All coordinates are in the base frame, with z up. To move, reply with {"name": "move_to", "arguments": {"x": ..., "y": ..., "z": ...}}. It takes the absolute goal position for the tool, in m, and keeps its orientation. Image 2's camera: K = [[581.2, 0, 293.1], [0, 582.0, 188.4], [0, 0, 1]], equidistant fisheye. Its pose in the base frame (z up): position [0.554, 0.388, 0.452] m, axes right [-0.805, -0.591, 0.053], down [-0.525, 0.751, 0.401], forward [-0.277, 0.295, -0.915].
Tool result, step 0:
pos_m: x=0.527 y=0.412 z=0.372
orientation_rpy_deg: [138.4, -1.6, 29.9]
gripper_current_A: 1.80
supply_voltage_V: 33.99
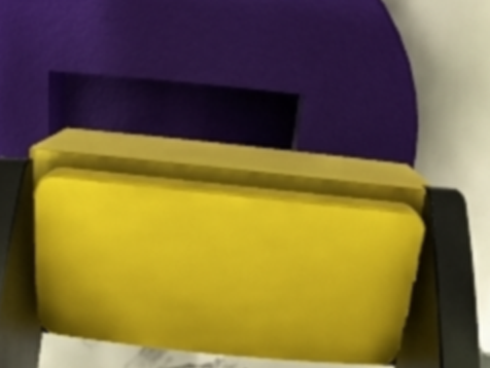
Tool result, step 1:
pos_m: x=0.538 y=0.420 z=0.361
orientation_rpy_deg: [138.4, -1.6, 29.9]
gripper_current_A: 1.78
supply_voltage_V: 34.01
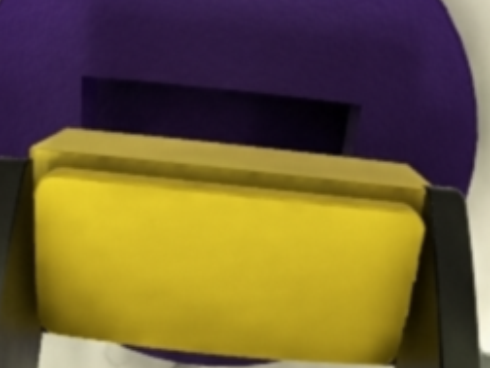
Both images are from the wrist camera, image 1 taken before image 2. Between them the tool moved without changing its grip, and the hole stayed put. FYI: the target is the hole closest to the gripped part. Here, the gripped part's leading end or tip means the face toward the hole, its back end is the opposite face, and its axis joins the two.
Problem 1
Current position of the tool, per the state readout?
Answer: x=0.538 y=0.420 z=0.361
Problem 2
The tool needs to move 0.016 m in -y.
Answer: {"name": "move_to", "arguments": {"x": 0.538, "y": 0.404, "z": 0.361}}
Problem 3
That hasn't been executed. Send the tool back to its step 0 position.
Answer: {"name": "move_to", "arguments": {"x": 0.527, "y": 0.412, "z": 0.372}}
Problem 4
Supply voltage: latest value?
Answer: 34.01 V
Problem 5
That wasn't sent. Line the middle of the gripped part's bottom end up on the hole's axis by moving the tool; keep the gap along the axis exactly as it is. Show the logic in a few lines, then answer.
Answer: Now at x=0.538 y=0.420 z=0.361
Move by x=0.005 y=0.002 z=0.000
x: 0.538 + 0.005 = 0.543
y: 0.420 + 0.002 = 0.422
z: 0.361 + 0.000 = 0.361
=> {"name": "move_to", "arguments": {"x": 0.543, "y": 0.422, "z": 0.361}}
